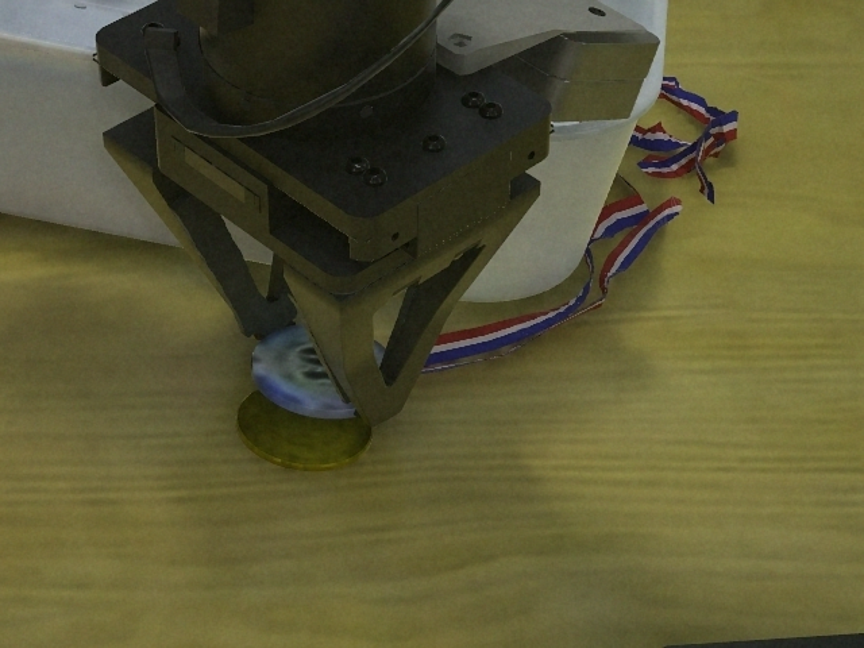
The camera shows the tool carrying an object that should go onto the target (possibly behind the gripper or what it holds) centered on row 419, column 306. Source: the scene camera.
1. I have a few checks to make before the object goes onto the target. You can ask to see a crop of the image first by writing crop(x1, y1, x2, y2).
crop(150, 240, 460, 550)
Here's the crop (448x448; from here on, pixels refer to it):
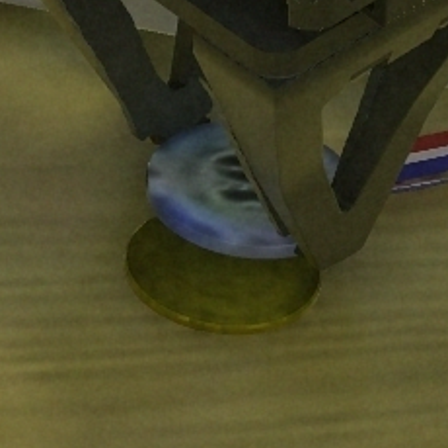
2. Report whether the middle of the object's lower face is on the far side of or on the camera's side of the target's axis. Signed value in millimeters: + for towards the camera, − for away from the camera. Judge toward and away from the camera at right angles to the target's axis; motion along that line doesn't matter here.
-19.2
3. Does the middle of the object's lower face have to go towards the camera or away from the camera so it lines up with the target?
Towards
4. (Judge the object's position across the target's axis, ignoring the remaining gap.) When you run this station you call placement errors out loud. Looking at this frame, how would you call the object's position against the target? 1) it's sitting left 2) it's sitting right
2
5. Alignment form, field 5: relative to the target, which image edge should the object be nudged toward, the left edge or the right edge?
Left edge
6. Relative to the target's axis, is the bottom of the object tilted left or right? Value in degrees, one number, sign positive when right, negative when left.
1
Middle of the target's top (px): [226, 259]
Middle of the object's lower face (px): [250, 195]
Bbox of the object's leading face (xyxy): [145, 133, 355, 260]
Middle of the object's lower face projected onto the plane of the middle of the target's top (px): [250, 200]
